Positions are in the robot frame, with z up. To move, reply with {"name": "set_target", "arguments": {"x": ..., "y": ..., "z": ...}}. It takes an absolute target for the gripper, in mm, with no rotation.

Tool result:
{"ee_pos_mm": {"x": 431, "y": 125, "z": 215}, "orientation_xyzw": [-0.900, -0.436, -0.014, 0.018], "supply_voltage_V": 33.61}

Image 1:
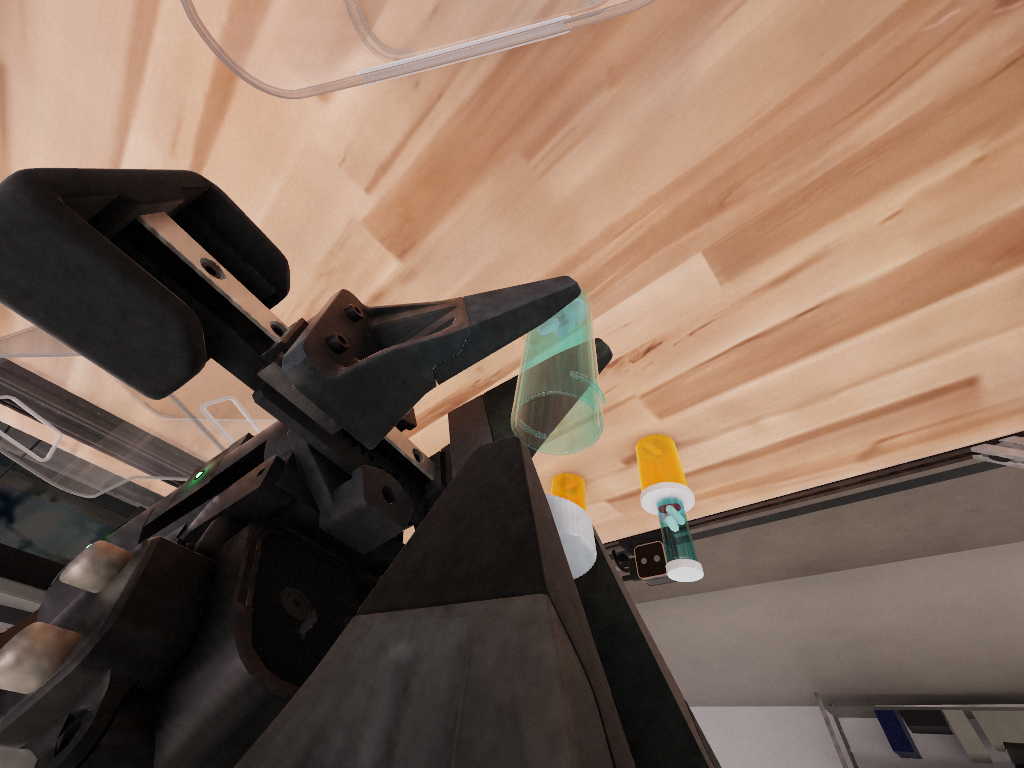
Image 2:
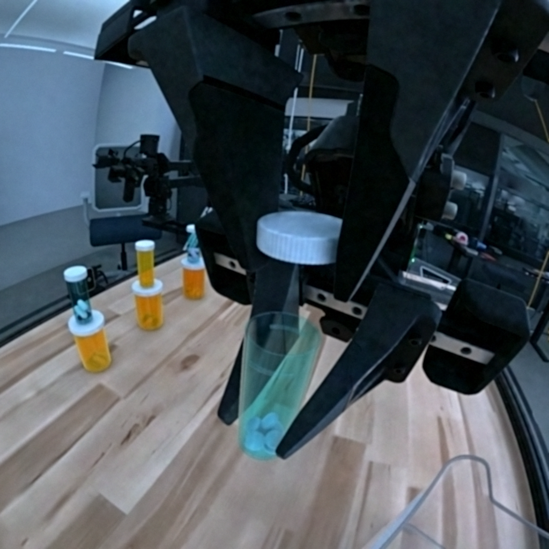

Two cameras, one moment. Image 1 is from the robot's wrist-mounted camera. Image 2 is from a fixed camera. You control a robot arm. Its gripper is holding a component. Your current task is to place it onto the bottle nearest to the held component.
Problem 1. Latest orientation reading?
[-0.900, -0.436, -0.014, 0.018]

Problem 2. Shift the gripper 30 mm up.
{"name": "set_target", "arguments": {"x": 431, "y": 125, "z": 245}}
